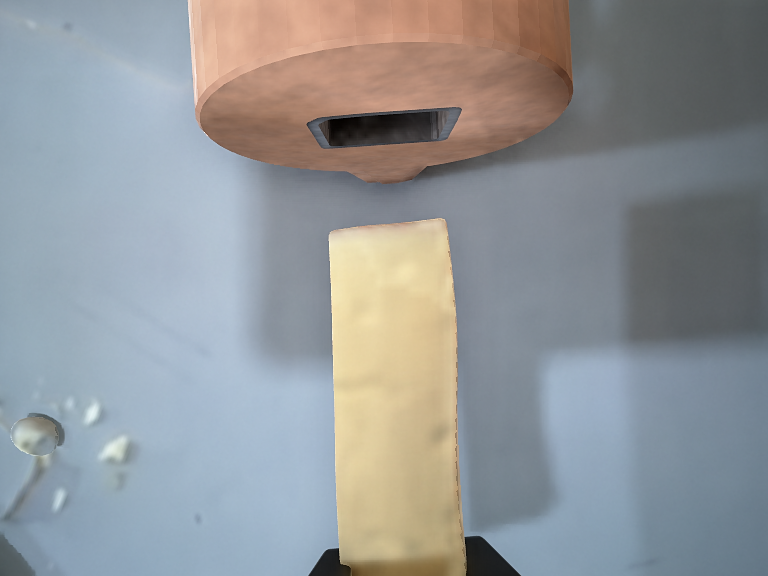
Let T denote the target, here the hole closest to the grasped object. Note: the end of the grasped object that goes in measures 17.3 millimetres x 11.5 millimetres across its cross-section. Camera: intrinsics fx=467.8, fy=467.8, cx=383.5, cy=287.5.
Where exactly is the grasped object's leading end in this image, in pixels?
(390, 223)

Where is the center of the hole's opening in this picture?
(384, 130)

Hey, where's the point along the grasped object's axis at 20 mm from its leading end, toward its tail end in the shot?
(400, 365)

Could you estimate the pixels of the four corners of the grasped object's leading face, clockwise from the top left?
(324, 223), (445, 212), (448, 222), (346, 232)

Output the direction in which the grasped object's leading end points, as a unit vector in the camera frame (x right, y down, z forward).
[-0.07, -1.00, -0.01]

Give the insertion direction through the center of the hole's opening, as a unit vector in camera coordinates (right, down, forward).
[-0.06, -1.00, -0.02]

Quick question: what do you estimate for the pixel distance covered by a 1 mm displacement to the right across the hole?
6.2

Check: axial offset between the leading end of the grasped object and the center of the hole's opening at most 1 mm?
No

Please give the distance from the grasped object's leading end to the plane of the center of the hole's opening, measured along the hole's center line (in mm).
16.2

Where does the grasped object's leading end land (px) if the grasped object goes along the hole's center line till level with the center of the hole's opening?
(383, 106)

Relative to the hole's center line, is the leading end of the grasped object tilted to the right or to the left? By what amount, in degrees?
1° left

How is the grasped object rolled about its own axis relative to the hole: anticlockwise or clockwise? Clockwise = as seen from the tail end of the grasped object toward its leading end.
Anticlockwise

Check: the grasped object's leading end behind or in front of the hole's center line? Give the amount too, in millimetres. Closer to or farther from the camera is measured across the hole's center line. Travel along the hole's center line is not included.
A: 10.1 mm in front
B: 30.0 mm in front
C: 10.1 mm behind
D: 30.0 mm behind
A

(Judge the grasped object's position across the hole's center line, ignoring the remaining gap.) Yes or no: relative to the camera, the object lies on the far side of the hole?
No

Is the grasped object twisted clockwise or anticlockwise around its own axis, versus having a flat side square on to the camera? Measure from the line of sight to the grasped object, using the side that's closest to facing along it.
Anticlockwise
